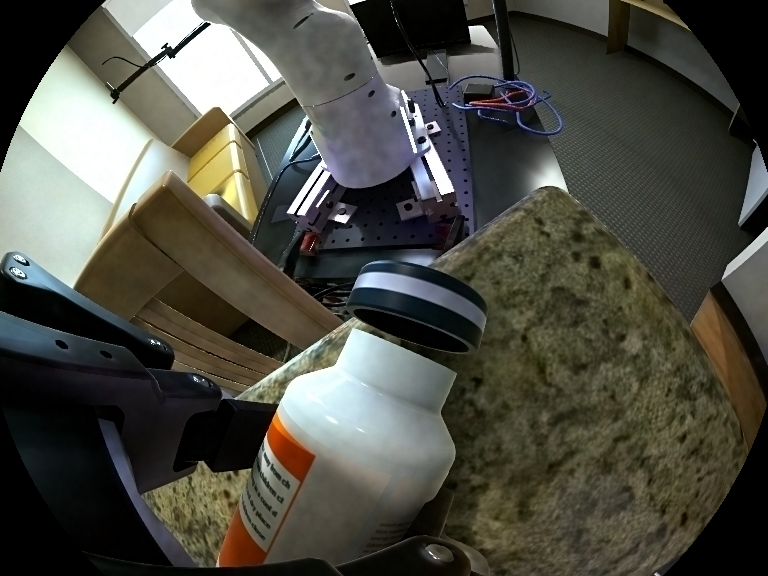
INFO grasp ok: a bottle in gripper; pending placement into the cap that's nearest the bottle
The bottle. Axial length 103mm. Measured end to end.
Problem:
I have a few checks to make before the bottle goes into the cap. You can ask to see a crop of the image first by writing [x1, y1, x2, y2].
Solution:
[180, 106, 650, 576]
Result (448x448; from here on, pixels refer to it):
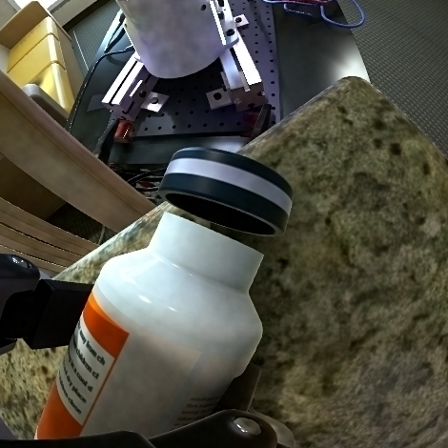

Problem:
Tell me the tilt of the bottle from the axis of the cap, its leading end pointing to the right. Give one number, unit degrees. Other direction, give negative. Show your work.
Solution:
Leading end at x=213, y=234
50 mm back along its center line: x=145, y=374
If it were straight, that would be at x=156, y=382
The difference has a component of 13.5 px to the left
At about 3.28 px/mm, that's 13.5 / 3.28 = 4.1 mm
Its tail end leans asin(4.1 / 50) = 5° that way, so its leading end points to the right
Final answer: 5

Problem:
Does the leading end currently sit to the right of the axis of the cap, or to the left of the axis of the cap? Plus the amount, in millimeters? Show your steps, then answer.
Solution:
Leading end at x=213, y=234, cap at x=219, y=216
Gap along the axis ≈ 6.0 mm
Pushed straight in, it lands at x=220, y=216
Its miss has a component of 0.6 px to the right
Scale that way ≈ 3.35 px/mm
Offset = 0.6 / 3.35 = 0.2 mm
Final answer: Right, 0.2 mm

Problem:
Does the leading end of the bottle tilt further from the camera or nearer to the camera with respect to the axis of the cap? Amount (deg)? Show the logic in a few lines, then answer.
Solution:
Leading end at x=213, y=234
50 mm back along its center line: x=145, y=374
If it were straight, that would be at x=156, y=382
The difference has a component of 2.4 px further from the camera
At about 1.43 px/mm, that's 2.4 / 1.43 = 1.7 mm
Its tail end leans asin(1.7 / 50) = 2° that way, so its leading end points nearer to the camera
Final answer: Nearer, 2 degrees
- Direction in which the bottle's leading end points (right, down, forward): [0.41, -0.88, 0.24]
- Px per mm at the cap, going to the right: 3.3
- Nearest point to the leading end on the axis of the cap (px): x=213, y=235
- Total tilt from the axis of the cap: 5 degrees
